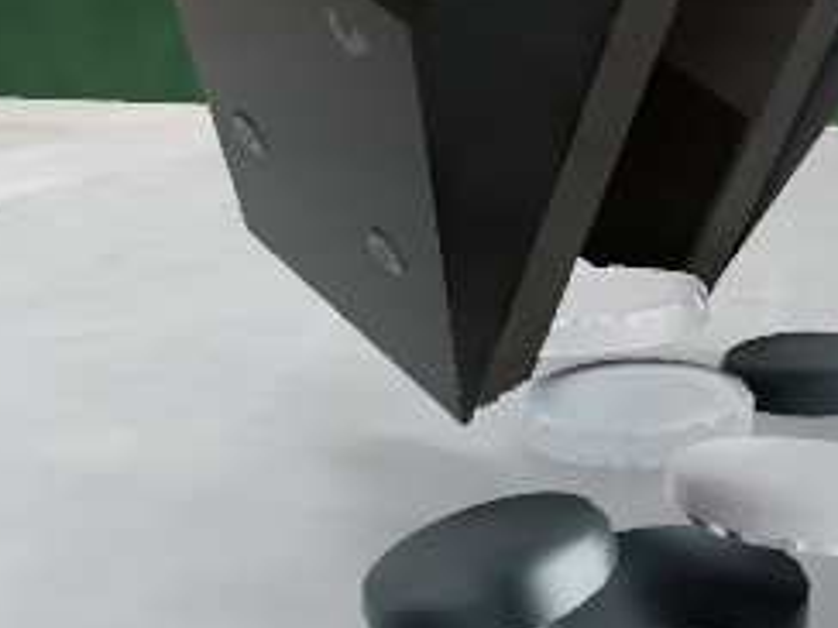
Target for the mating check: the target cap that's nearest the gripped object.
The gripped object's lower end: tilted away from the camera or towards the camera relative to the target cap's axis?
Towards
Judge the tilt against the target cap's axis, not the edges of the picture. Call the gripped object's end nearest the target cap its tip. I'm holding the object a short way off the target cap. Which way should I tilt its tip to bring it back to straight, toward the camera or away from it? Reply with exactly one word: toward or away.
away
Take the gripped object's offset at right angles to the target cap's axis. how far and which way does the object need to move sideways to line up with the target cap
4 mm right
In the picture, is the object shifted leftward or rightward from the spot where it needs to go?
It's shifted leftward.
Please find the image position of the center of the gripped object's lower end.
x=588, y=324
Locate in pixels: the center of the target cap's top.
x=634, y=391
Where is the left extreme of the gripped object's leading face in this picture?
x=468, y=333
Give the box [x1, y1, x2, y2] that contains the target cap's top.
[516, 354, 753, 434]
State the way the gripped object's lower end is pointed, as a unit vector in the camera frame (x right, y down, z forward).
[0.09, 0.96, 0.27]
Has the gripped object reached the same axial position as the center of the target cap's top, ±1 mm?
No
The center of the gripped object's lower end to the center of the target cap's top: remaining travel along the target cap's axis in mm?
6 mm
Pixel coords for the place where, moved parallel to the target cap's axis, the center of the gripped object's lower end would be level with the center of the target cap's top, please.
x=591, y=395
